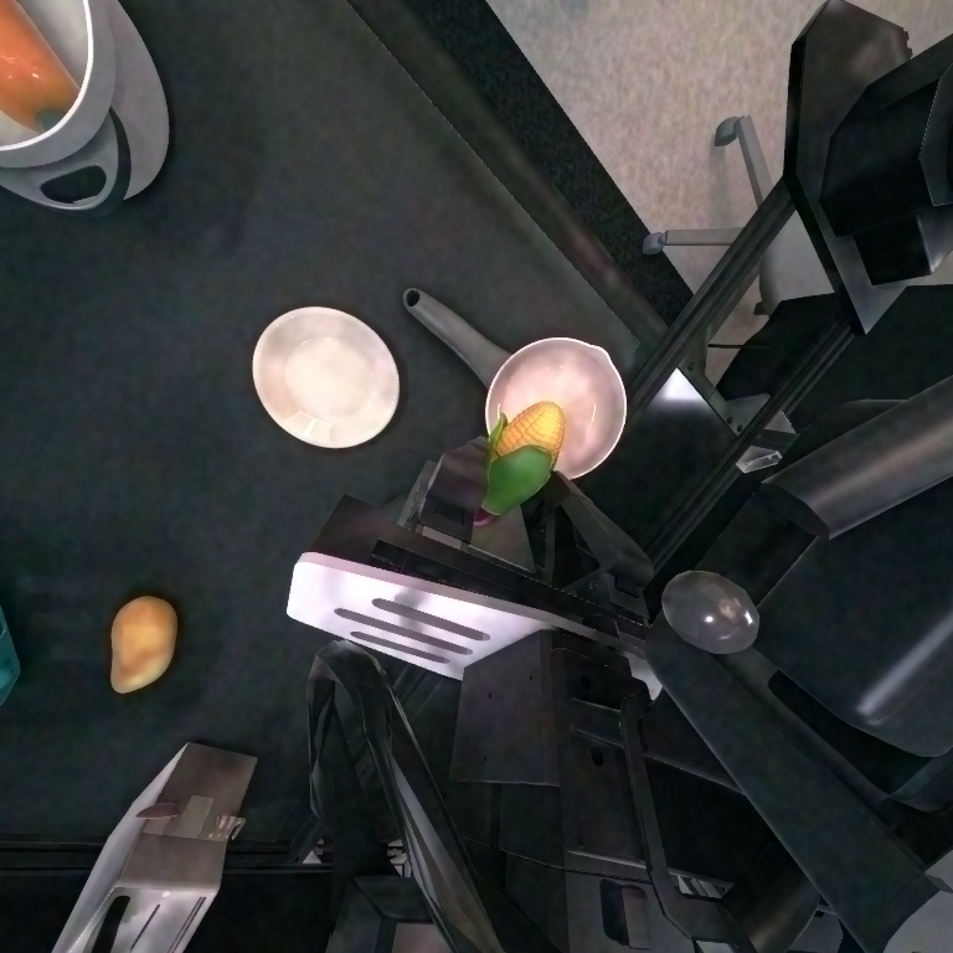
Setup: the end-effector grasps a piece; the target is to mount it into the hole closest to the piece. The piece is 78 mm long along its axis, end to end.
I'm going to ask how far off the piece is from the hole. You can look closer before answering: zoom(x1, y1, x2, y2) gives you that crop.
zoom(350, 330, 620, 600)
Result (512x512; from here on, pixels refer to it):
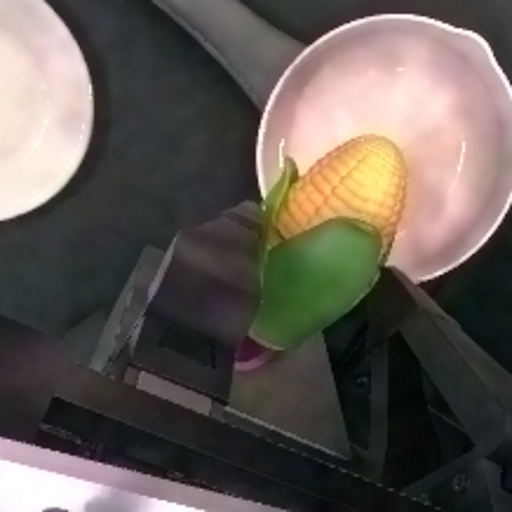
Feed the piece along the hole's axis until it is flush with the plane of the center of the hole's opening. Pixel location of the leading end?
[251, 346]
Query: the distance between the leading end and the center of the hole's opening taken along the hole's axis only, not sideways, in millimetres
9.0 mm
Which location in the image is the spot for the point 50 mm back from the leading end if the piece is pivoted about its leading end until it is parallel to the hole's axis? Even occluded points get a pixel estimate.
[340, 214]
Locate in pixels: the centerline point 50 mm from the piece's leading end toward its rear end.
[340, 216]
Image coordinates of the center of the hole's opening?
[215, 318]
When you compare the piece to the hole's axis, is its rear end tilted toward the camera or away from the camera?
toward
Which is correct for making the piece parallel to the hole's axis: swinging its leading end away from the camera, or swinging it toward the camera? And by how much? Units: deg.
toward, 2.2 degrees
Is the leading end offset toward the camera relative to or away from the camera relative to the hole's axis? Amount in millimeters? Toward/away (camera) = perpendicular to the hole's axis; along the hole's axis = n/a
toward, 2.6 mm
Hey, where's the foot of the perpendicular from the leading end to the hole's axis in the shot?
[226, 300]
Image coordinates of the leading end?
[263, 328]
